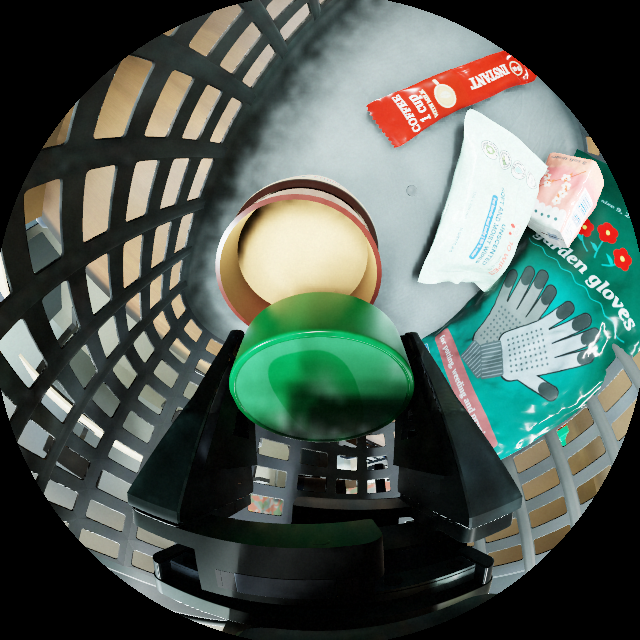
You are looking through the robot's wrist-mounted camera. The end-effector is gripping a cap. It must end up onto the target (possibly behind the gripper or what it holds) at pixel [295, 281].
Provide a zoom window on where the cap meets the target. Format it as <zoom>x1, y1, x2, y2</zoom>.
<zoom>110, 120, 460, 470</zoom>
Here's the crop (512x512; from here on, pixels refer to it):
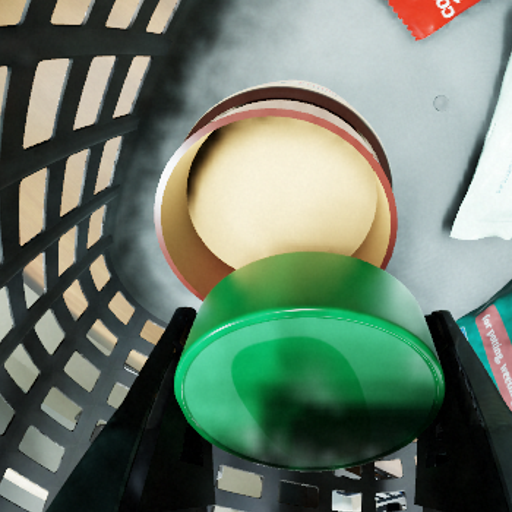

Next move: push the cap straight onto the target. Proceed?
No. Tilt the cap's rear end 4° farther from the camera, pivoting on its leading end. Move the cap 12.4 mm left and 33.8 mm closer to the camera. Then push it straight on.
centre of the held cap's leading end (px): [310, 356]
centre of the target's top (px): [271, 235]
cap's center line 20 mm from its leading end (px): [309, 415]
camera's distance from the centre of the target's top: 7.8 cm
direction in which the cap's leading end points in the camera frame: [0.02, -0.57, 0.82]
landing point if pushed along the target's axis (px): [310, 339]
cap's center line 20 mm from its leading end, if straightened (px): [308, 418]
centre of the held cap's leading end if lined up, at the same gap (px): [268, 250]
